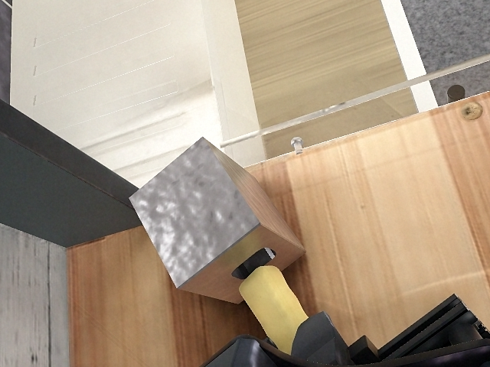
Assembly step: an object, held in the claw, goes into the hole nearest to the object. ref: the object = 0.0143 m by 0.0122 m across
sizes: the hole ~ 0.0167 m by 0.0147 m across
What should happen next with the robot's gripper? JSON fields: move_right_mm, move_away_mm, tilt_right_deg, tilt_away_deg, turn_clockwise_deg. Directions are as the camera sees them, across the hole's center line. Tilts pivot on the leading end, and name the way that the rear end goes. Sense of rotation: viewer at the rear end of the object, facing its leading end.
{"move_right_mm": 1.7, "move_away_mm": 0.2, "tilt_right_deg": -1, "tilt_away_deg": -1, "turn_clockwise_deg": 20}

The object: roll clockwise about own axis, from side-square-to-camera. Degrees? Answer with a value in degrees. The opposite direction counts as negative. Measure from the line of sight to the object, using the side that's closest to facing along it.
-34
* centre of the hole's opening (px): [253, 263]
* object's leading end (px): [255, 274]
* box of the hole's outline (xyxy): [231, 247, 276, 279]
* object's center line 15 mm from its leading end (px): [278, 310]
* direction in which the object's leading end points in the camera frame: [-0.51, -0.73, 0.46]
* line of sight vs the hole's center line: 69°
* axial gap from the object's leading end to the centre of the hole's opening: 3.8 mm
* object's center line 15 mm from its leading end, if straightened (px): [277, 310]
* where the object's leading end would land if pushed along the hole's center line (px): [249, 266]
